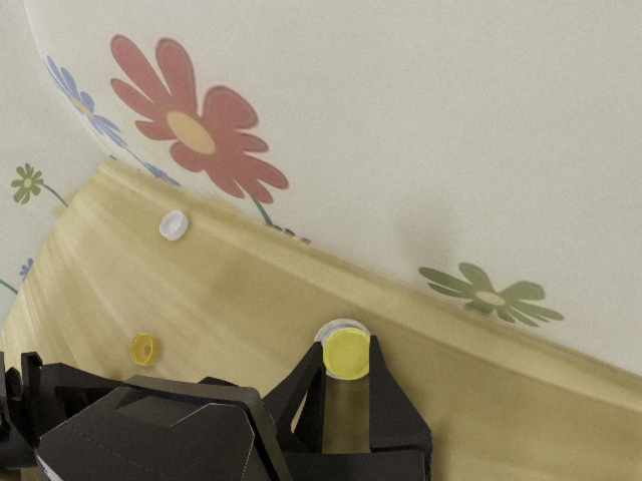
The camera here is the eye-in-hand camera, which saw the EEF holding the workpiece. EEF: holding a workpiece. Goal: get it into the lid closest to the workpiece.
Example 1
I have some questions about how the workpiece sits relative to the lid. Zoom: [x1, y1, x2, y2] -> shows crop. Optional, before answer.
[290, 280, 430, 420]
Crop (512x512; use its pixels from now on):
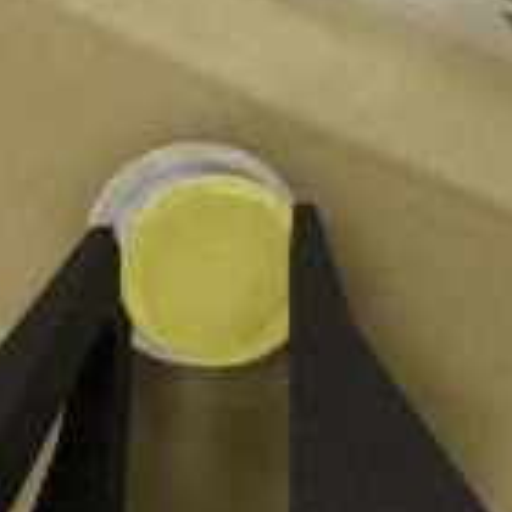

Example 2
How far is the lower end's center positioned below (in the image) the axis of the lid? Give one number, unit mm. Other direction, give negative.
6.5

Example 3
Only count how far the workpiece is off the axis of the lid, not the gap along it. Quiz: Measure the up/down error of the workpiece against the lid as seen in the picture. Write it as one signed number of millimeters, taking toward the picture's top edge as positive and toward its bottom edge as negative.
-6.5 mm

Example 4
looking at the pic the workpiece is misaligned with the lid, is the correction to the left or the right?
to the left

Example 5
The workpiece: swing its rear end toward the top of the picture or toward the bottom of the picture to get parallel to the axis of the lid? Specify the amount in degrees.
5° down
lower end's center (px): [224, 278]
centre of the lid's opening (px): [193, 250]
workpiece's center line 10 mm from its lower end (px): [212, 266]
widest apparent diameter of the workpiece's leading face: 182 px
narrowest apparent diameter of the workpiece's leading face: 170 px
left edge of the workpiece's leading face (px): [136, 284]
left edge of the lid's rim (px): [87, 254]
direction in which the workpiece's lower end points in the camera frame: [0.29, 0.55, 0.78]
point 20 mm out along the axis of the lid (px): [177, 233]

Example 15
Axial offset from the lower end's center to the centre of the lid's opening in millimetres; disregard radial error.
Unclear from nearly end-on: about 0 to 16 mm. A side view would help.
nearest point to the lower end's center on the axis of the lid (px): [185, 242]
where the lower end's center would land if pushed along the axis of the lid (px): [230, 285]
